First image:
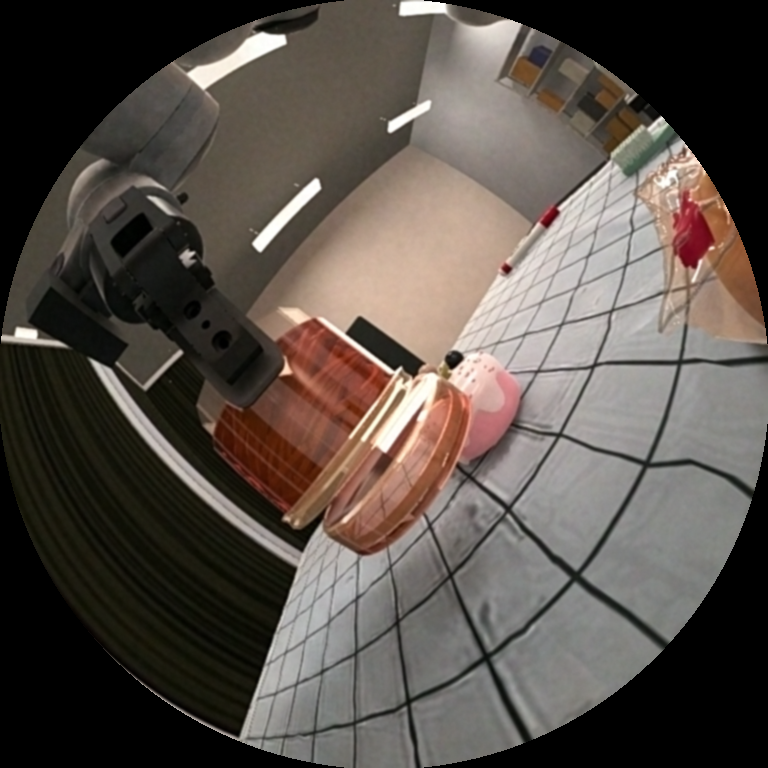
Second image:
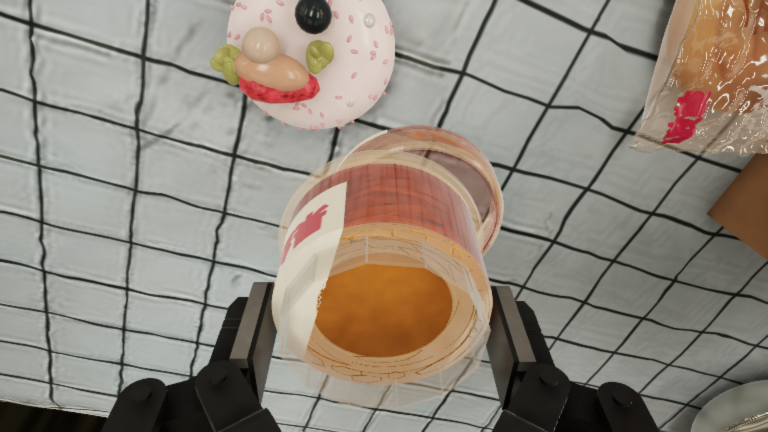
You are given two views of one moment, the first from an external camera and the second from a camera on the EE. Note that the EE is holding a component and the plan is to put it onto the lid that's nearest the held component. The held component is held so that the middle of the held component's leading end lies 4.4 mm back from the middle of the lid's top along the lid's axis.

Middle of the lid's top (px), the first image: [374, 449]
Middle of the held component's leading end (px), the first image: [353, 452]
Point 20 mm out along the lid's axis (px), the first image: [332, 419]
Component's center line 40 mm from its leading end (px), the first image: [282, 395]
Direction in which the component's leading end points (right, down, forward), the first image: [0.78, 0.62, 0.03]
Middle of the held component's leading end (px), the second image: [381, 237]
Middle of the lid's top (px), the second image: [416, 222]
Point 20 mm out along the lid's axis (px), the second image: [420, 252]
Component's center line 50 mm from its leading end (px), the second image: [383, 323]
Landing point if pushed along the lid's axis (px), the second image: [381, 231]
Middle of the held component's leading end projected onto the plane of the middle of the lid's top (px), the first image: [361, 458]
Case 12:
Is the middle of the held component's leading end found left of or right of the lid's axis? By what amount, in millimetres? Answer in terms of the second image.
Left, 15.4 mm
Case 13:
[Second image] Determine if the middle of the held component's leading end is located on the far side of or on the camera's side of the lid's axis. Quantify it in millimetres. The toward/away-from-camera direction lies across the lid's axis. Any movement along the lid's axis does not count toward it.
Far side, 3.6 mm
